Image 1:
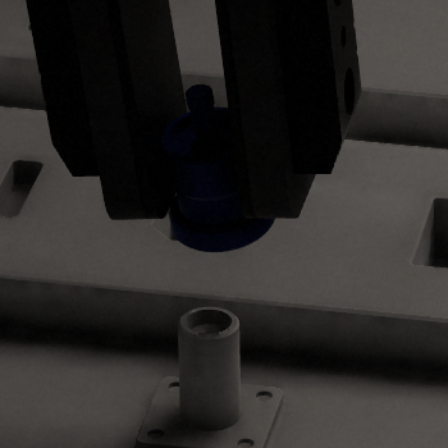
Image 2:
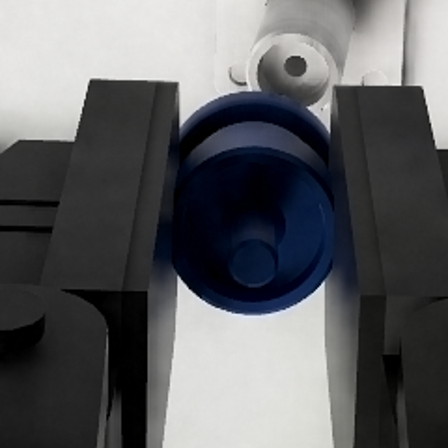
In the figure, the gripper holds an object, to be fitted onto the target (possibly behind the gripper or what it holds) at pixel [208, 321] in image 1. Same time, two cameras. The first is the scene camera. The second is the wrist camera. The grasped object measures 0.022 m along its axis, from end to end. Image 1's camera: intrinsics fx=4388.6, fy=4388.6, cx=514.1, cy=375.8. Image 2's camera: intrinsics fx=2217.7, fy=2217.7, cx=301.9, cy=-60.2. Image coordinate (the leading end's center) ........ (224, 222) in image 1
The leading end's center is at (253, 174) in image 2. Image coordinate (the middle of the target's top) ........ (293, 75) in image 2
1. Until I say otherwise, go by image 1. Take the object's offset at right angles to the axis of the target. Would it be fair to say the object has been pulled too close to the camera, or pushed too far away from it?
pushed
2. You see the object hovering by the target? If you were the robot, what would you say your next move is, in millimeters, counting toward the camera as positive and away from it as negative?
+2.8 mm
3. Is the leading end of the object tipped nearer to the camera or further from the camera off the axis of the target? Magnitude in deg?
5.8° further
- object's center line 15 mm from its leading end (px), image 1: (206, 131)
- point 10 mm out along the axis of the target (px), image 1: (207, 257)
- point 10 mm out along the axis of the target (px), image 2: (280, 120)
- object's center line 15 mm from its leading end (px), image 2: (253, 234)
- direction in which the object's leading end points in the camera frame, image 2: [-0.02, -0.19, 0.98]
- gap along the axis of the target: 13.8 mm
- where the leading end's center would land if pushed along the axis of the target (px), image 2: (272, 109)
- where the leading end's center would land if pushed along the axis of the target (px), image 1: (225, 310)
